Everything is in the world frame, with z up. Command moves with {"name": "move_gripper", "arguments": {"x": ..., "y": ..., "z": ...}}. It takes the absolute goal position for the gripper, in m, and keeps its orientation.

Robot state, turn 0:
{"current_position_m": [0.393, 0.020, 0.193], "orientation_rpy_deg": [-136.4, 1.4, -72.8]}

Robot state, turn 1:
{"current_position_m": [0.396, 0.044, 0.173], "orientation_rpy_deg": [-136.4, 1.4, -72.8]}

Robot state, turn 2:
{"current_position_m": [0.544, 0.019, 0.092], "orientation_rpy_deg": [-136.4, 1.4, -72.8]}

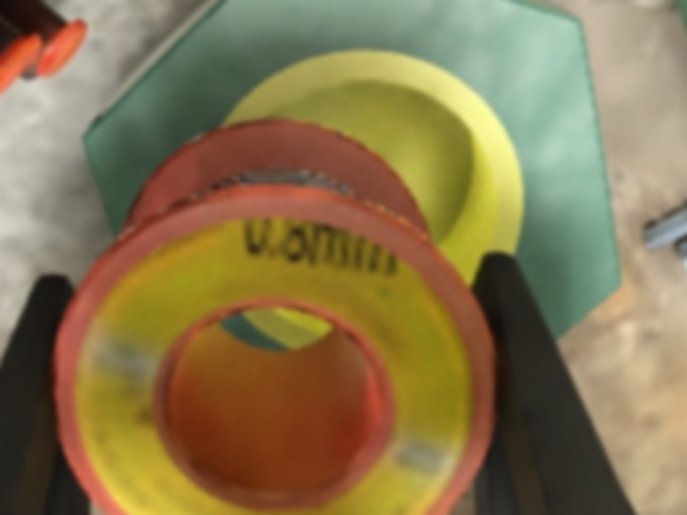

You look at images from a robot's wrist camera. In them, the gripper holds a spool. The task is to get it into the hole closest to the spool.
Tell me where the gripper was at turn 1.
[0.396, 0.044, 0.173]
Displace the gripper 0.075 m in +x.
{"name": "move_gripper", "arguments": {"x": 0.619, "y": 0.019, "z": 0.092}}
